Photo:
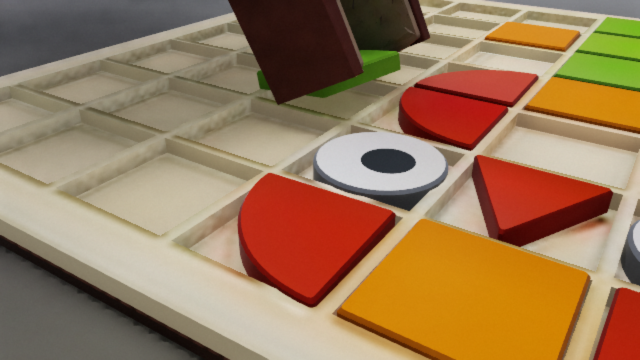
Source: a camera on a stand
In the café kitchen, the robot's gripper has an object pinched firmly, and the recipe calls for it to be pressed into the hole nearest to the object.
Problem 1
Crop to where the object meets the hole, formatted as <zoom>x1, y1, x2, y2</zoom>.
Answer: <zoom>210, 0, 470, 260</zoom>
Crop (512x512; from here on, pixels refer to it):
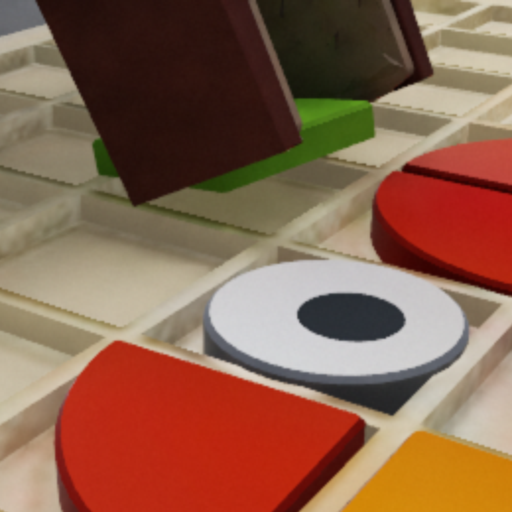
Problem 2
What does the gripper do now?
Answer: Tilt the object's rear end 9 degrees right and 6 degrees towards the camera, pivoting on its leading end. Turn it 16 degrees counterclockwise, as seen from its rear end. Then guide it straight in.
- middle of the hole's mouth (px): (234, 180)
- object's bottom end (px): (234, 155)
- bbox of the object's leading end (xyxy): [96, 126, 377, 193]
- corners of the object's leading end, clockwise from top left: (96, 174), (242, 126), (377, 136), (224, 193)
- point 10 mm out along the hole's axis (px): (235, 105)
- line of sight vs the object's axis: 77 degrees
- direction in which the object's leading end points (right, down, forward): [0.15, 0.91, 0.38]
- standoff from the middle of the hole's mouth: 3 mm
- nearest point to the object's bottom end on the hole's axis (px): (234, 154)
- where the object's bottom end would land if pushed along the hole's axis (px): (234, 181)
